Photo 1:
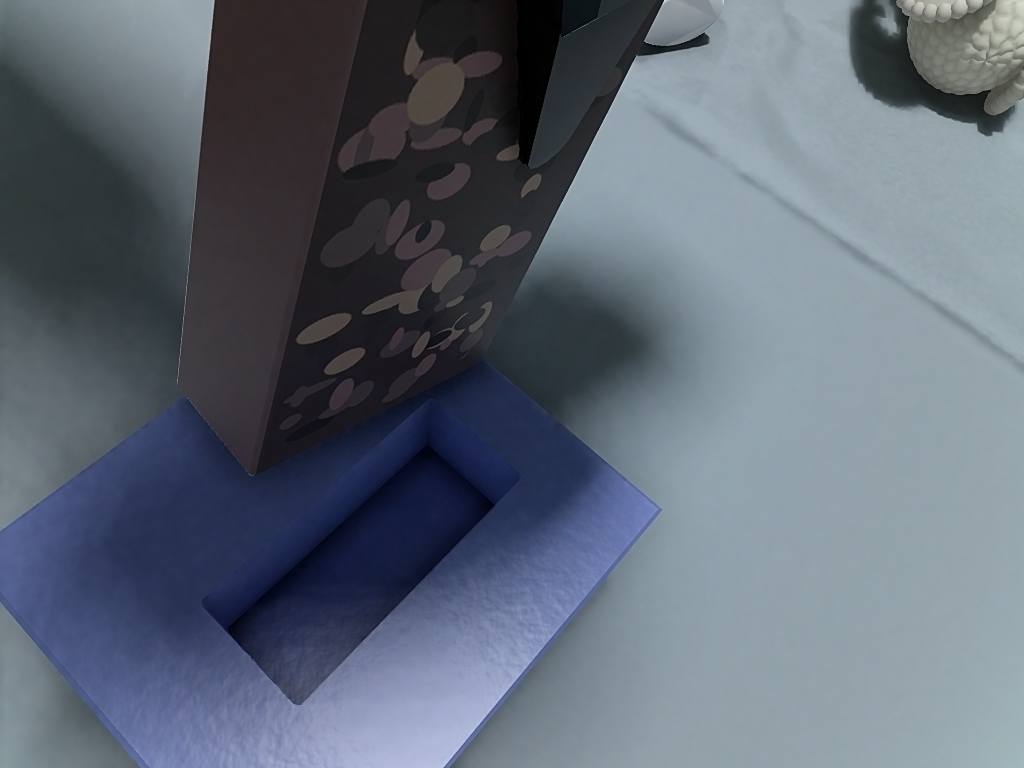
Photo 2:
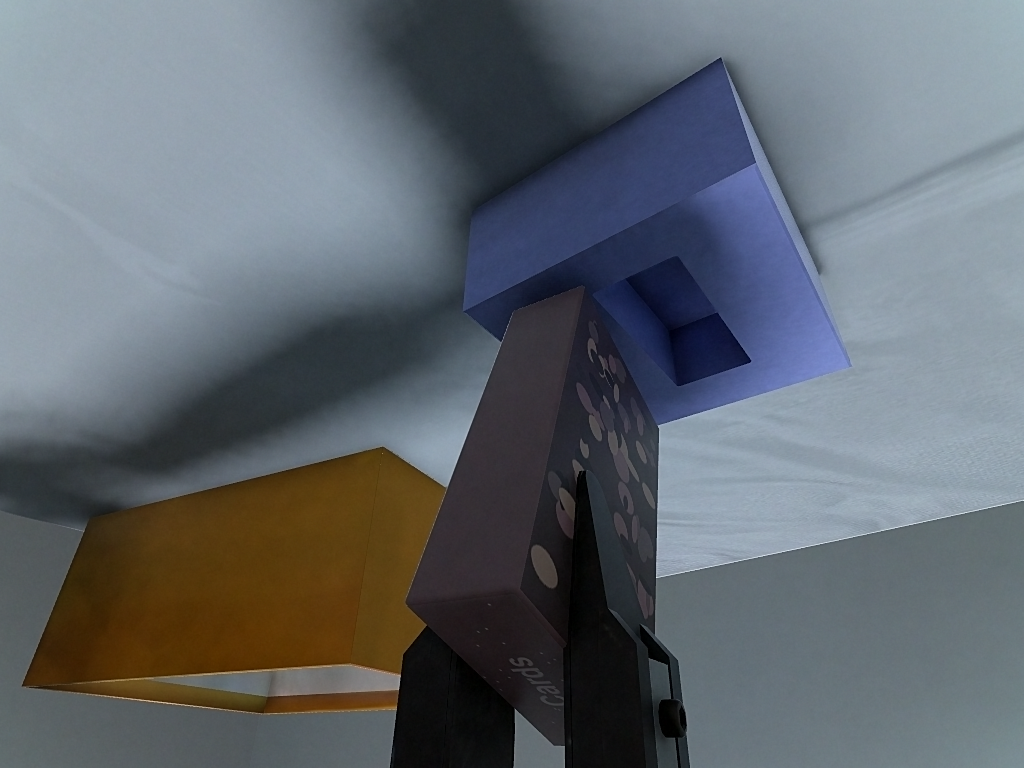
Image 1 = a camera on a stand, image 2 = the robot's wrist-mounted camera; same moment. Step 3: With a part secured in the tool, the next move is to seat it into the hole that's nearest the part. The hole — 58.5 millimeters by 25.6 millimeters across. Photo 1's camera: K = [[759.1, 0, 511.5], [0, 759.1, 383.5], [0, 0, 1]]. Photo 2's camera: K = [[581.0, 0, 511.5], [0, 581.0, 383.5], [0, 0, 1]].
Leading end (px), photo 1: [344, 373]
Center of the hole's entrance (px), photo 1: [372, 534]
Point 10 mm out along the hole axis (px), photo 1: [370, 517]
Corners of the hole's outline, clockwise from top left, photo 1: [198, 602], [432, 396], [523, 476], [297, 708]
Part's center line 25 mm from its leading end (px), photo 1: [377, 274]
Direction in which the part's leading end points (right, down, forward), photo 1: [-0.36, 0.64, 0.68]
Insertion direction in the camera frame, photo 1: [-0.14, 0.48, 0.87]
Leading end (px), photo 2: [589, 372]
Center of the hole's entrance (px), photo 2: [677, 330]
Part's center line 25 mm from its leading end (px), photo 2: [579, 432]
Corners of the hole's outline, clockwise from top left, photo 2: [591, 294], [676, 254], [752, 362], [678, 386]
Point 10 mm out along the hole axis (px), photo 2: [682, 357]
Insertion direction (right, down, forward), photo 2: [0.02, -0.84, 0.55]
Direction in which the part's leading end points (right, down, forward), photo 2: [0.20, -0.63, 0.75]
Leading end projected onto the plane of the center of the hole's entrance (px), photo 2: [587, 332]
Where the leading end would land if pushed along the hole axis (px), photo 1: [348, 408]

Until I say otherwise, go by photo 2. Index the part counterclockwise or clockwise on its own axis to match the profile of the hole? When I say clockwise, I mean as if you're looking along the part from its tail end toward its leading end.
Counterclockwise

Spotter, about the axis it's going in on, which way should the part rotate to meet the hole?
Counterclockwise

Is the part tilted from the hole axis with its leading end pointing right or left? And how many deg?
6° right

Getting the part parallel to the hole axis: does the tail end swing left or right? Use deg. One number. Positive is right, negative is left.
6

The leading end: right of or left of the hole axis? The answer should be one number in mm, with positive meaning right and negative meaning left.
-26.8

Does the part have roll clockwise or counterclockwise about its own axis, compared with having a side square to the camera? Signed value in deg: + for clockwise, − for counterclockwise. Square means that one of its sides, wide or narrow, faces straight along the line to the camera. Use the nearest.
-32

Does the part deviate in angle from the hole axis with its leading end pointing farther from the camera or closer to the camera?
Farther

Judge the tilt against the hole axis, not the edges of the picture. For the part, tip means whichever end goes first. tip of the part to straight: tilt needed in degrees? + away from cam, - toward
-18°

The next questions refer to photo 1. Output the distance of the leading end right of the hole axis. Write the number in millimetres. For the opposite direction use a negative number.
-2.1

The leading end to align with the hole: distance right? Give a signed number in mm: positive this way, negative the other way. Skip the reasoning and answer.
2.1
